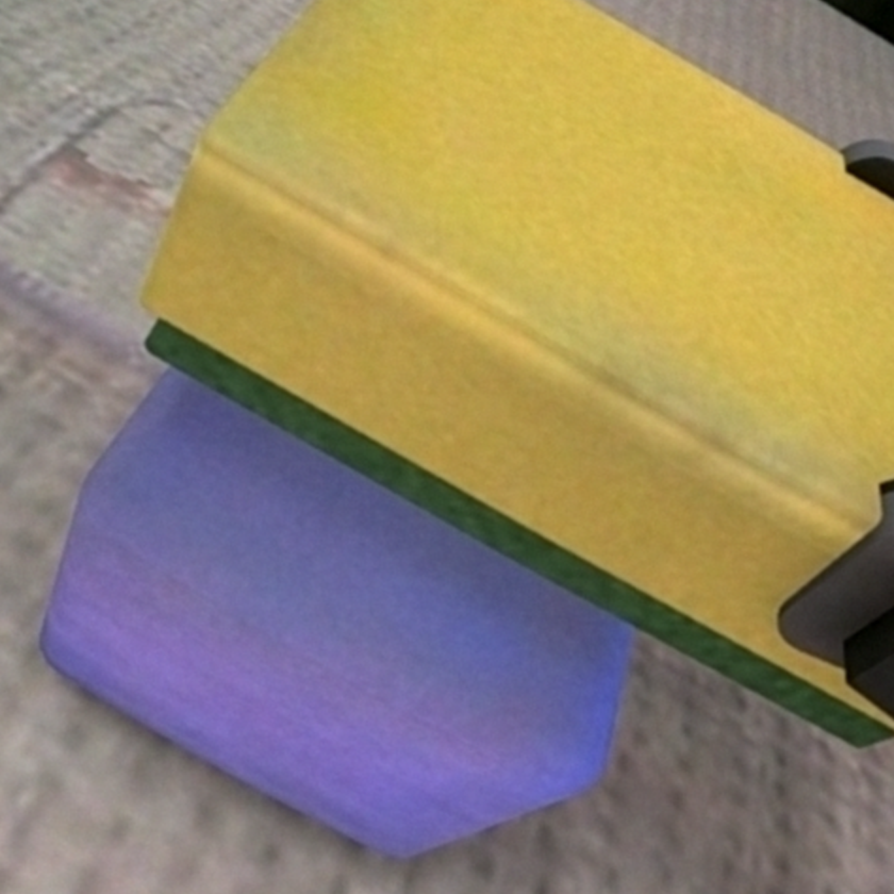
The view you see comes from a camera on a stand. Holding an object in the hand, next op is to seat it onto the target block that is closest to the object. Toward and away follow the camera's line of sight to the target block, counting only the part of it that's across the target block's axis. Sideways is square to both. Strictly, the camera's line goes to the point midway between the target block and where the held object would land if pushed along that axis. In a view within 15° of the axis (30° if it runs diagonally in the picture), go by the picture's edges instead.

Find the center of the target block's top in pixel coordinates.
(430, 442)

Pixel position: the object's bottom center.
(554, 371)

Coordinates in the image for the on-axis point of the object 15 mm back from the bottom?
(621, 298)

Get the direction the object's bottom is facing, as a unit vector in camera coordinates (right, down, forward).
[-0.34, 0.54, 0.76]

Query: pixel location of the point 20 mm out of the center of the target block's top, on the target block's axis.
(505, 347)

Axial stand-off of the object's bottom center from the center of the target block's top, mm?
10.3 mm

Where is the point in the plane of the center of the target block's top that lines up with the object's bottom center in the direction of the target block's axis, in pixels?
(515, 415)

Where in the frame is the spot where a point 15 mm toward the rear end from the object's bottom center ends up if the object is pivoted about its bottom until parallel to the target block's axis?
(621, 296)

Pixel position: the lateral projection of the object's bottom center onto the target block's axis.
(466, 396)

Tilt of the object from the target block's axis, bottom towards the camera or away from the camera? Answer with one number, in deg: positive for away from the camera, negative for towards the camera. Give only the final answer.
1

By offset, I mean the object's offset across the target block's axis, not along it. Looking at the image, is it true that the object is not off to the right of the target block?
No

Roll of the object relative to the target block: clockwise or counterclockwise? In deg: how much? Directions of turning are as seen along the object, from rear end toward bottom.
2 degrees counterclockwise

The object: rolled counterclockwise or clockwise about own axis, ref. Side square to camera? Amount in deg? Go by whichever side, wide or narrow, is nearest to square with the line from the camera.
17 degrees counterclockwise

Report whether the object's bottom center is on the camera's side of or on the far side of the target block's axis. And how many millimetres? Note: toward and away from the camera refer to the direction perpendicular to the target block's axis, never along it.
15.8 mm to the far side

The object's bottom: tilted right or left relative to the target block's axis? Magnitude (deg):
1 degree left
